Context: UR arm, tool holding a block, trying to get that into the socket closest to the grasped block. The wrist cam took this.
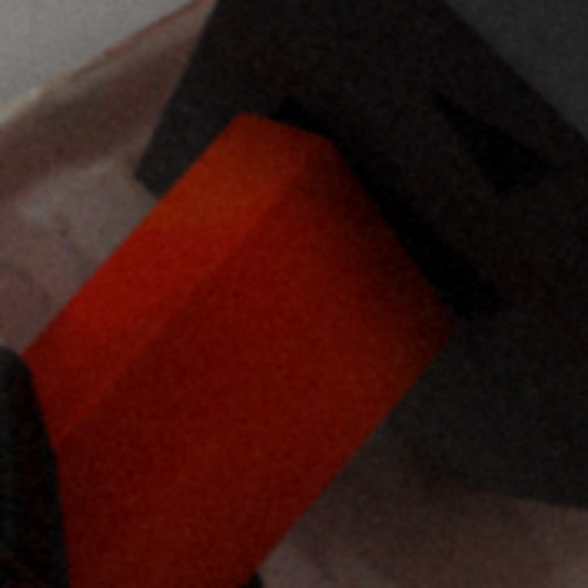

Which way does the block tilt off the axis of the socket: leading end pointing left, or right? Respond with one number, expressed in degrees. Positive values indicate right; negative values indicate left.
-1

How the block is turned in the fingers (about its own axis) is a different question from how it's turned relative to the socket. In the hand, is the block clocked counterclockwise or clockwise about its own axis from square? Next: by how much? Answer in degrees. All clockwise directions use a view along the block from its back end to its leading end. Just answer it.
11° clockwise

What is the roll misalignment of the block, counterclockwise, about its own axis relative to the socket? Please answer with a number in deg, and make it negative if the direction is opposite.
-33

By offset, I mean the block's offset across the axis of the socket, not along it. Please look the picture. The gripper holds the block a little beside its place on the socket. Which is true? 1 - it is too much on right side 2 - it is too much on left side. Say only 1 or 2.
2

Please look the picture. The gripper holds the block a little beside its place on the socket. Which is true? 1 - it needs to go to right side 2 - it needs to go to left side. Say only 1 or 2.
1
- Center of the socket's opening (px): [382, 213]
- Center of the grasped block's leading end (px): [355, 220]
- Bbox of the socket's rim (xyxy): [259, 91, 518, 320]
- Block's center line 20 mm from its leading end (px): [225, 368]
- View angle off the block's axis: 74°
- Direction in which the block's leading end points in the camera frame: [0.65, -0.74, 0.13]
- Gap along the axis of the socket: 2.3 mm
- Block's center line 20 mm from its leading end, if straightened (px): [223, 366]
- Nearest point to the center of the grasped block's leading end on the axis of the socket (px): [367, 230]
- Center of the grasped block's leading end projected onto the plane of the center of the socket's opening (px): [370, 203]
